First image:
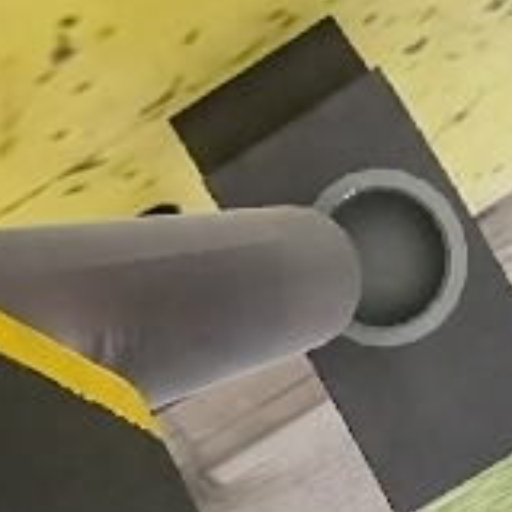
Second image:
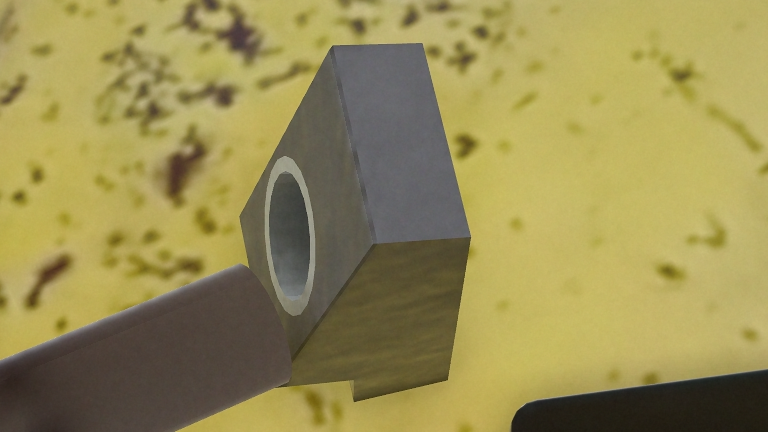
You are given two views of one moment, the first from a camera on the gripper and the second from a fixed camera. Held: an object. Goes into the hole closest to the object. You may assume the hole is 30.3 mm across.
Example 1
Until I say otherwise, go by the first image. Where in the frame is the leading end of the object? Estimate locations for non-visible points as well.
[294, 278]

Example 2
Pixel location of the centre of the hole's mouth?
[382, 257]

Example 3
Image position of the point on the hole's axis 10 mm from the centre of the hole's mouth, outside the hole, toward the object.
[384, 257]

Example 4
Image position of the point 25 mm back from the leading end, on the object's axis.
[257, 286]

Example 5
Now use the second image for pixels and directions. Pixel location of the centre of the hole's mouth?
[288, 236]

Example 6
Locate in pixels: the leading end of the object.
[261, 323]

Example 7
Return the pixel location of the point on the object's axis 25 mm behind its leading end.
[163, 364]

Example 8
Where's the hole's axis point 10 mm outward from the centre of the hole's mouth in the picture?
[248, 238]

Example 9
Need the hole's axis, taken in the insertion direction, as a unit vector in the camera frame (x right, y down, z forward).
[0.93, -0.06, 0.36]

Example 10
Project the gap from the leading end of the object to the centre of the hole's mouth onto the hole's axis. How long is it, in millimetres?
8.7 mm

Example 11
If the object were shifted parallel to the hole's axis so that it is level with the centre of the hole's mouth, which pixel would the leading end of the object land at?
[297, 320]

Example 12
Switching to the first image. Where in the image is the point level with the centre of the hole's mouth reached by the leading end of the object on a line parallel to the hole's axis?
[294, 277]

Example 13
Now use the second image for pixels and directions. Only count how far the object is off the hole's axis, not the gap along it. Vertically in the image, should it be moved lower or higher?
Higher

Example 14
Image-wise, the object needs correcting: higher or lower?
Higher

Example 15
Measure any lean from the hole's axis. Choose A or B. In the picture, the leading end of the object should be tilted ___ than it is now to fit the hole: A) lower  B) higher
A

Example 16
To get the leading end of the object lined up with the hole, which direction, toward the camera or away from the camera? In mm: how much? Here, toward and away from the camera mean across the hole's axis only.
1.3 mm away

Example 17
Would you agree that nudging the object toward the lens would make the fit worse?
Yes

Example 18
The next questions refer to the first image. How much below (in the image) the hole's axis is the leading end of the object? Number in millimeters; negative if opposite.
5.0

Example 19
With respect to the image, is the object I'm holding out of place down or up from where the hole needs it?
down
